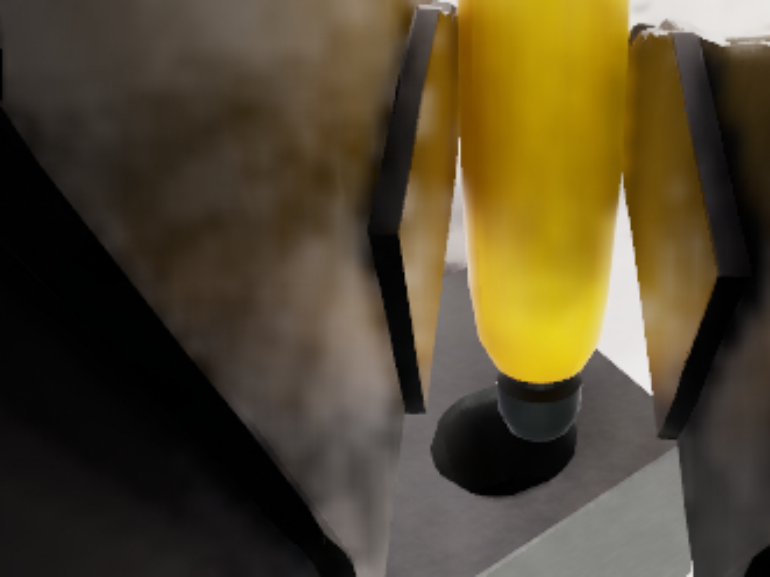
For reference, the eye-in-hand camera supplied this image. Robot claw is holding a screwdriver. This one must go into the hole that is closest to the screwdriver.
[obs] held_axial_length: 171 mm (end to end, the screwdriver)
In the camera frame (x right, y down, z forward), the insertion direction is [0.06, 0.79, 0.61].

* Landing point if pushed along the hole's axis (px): (542, 450)
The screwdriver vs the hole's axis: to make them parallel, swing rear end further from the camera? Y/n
No
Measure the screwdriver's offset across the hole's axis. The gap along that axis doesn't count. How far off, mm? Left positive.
-5.4 mm
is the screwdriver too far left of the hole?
no
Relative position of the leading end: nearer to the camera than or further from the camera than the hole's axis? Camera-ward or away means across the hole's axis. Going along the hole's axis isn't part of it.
Nearer
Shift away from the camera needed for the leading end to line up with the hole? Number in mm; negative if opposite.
4.4
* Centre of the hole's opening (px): (505, 435)
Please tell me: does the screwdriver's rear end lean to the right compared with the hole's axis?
Yes
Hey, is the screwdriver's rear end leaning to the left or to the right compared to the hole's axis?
Right
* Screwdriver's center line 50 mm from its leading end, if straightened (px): (499, 114)
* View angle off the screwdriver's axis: 51°
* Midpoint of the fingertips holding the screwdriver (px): (545, 15)
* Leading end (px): (538, 425)
